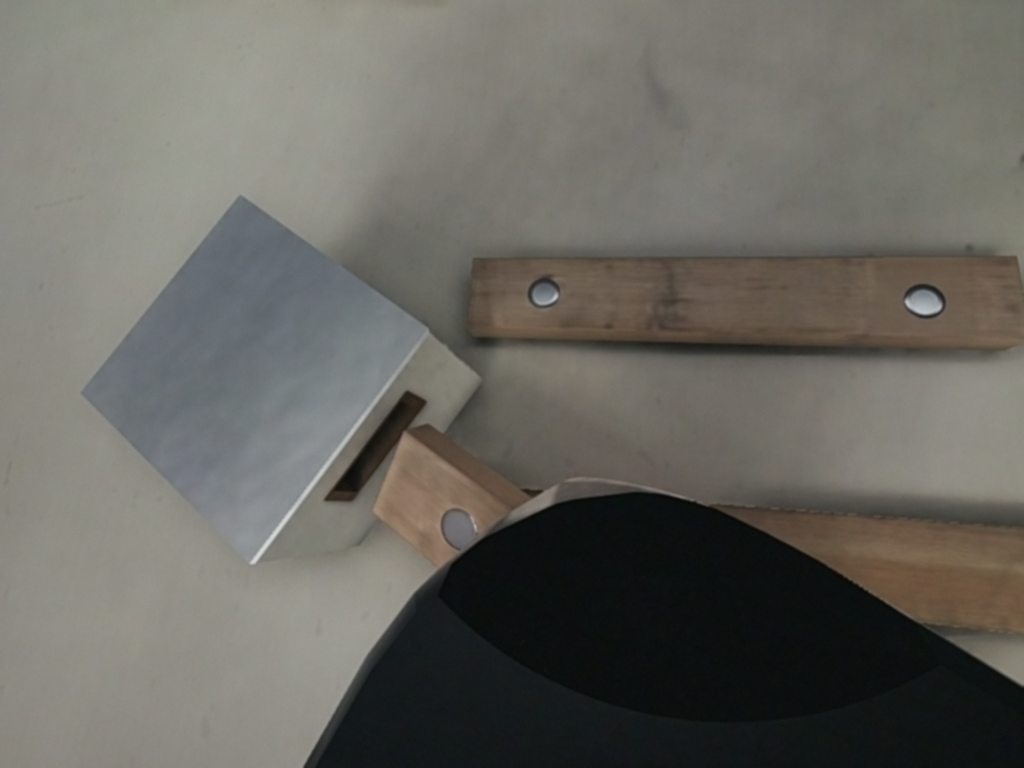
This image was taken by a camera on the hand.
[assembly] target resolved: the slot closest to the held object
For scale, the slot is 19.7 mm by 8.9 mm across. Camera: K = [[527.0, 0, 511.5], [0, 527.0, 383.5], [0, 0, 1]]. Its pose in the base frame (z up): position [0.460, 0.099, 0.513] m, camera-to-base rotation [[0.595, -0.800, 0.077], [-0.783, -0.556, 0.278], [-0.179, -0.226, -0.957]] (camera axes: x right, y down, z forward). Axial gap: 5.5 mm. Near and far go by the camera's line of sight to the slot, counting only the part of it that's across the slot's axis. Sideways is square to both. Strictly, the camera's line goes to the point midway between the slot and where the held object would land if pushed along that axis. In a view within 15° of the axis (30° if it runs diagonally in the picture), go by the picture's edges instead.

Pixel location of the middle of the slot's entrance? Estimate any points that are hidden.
[378, 448]
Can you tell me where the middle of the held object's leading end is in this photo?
[399, 466]
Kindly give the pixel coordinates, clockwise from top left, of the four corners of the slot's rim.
[401, 400], [419, 409], [357, 492], [333, 491]
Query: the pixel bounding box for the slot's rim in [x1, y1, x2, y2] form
[333, 400, 419, 492]
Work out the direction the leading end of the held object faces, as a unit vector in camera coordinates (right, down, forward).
[-0.79, -0.50, 0.35]
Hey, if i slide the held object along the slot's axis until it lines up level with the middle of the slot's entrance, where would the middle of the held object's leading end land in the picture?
[377, 448]
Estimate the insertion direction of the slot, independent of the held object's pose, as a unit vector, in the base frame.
[0.00, 1.00, 0.00]
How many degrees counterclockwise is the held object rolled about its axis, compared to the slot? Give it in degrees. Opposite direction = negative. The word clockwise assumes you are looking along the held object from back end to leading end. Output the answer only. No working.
25
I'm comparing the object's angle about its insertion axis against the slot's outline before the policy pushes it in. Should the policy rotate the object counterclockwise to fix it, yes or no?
No.
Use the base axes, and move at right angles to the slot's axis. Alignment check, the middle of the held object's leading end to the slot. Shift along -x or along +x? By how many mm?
+x, 0.2 mm
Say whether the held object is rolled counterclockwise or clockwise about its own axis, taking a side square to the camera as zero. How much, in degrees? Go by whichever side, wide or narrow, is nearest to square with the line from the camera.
Counterclockwise, 35°
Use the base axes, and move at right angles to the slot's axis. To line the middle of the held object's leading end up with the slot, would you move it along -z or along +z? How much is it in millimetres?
0.0 mm
